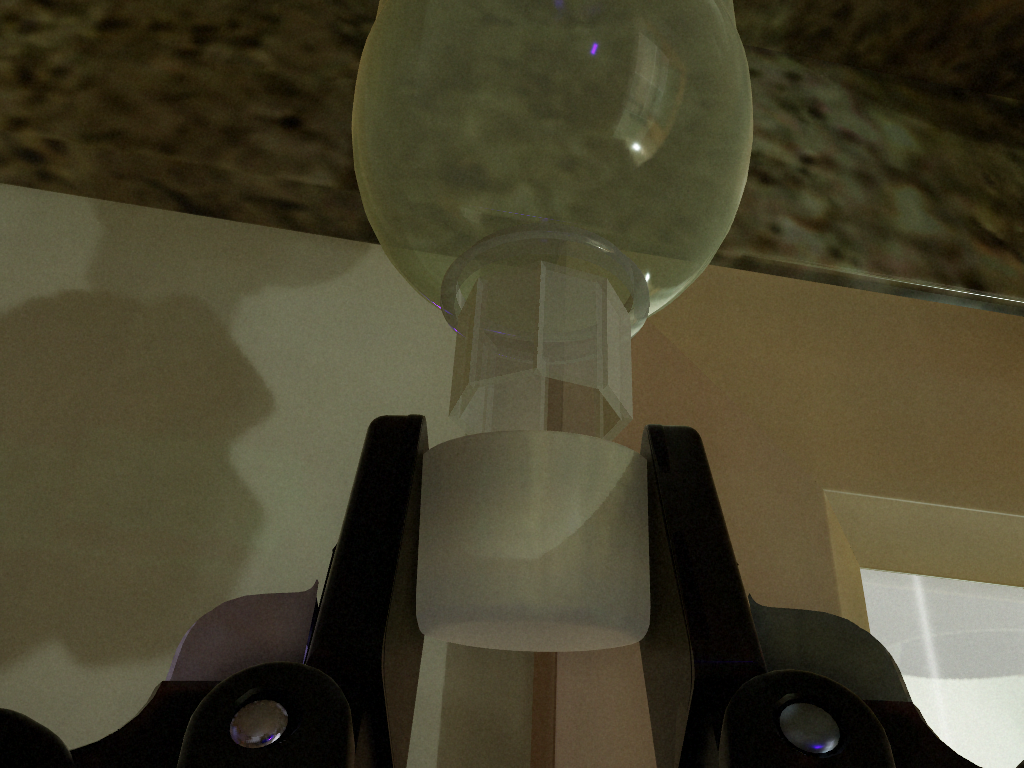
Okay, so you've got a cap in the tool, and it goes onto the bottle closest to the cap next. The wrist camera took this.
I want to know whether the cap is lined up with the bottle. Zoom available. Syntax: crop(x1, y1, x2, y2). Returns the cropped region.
crop(310, 250, 790, 730)
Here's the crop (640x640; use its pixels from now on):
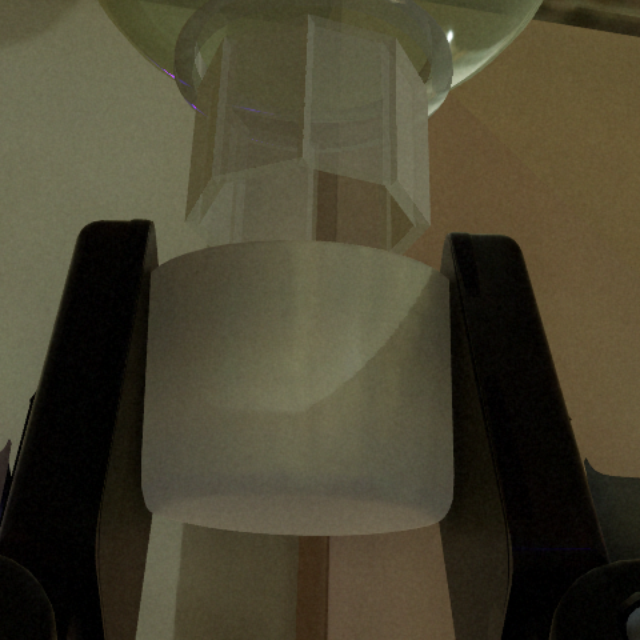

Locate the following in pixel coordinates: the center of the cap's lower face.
(299, 295)

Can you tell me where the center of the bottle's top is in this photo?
(306, 224)

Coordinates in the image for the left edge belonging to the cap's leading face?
(144, 290)

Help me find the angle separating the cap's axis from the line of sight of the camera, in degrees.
71.4°

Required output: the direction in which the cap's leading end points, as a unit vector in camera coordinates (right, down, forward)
[0.04, -0.91, 0.41]

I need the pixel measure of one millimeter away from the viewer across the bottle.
5.3

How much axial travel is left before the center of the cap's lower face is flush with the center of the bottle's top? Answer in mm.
7 mm

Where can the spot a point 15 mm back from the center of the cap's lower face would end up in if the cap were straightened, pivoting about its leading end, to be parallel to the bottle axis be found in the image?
(293, 458)

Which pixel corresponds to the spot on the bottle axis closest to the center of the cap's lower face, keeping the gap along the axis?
(303, 296)

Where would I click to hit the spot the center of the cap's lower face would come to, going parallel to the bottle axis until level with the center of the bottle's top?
(302, 223)

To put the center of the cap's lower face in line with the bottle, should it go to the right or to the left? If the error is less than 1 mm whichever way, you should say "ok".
ok

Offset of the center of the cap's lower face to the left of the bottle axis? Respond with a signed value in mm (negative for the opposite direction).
0

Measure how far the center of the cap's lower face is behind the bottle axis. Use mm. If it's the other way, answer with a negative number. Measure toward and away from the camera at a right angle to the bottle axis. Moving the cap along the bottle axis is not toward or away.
0

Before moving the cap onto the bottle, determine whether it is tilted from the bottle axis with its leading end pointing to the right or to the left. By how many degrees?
left, 0.7°

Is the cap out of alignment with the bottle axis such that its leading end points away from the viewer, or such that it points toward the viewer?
toward

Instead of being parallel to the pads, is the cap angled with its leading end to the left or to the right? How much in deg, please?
right, 1.0°

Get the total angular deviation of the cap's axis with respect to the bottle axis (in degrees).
7.6°
